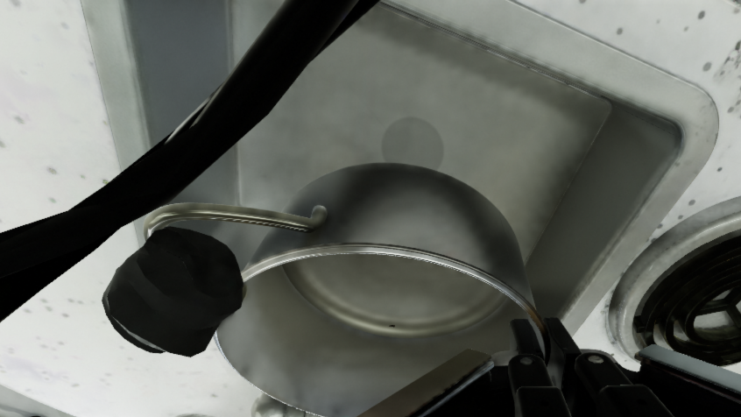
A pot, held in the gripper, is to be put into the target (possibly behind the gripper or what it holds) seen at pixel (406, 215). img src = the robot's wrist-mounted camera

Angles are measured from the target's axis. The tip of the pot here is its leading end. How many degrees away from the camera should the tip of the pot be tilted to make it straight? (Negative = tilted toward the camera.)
9°

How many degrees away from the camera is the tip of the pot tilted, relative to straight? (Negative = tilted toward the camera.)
-9°

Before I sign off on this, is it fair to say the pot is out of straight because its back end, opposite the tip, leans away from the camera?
Yes

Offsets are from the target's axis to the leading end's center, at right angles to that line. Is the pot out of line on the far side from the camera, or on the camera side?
On the far side from the camera, 17.7 mm.
